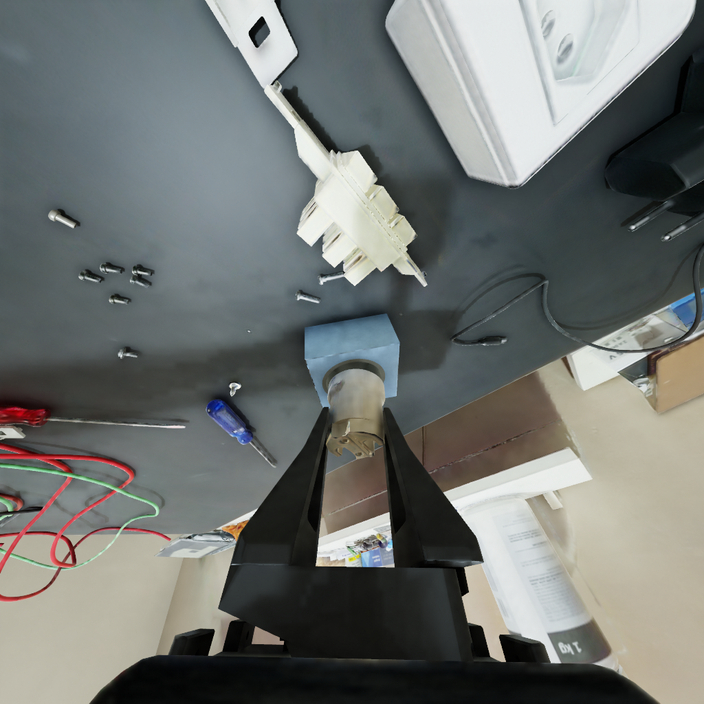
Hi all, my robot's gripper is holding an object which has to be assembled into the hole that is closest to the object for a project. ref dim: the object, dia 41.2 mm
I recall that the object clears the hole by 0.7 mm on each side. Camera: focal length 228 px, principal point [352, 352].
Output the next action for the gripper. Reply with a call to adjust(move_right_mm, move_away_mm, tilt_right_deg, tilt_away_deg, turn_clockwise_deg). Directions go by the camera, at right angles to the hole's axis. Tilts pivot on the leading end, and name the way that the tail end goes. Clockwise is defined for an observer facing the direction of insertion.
adjust(-0.6, 0.3, 9, 5, 0)

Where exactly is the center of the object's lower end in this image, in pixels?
[356, 388]

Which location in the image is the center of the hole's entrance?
[354, 381]

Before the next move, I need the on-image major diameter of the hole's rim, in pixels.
56

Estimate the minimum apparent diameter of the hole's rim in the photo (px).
35

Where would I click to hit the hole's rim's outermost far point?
[357, 397]

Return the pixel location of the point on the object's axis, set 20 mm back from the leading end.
[356, 411]

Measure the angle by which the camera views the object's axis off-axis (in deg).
50

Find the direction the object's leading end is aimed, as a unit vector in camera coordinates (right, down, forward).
[0.02, -0.65, 0.76]

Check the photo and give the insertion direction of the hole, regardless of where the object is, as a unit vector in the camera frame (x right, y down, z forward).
[-0.15, -0.69, 0.71]

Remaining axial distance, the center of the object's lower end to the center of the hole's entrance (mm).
6.6 mm

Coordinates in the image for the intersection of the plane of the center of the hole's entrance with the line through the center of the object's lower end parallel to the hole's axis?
[354, 381]
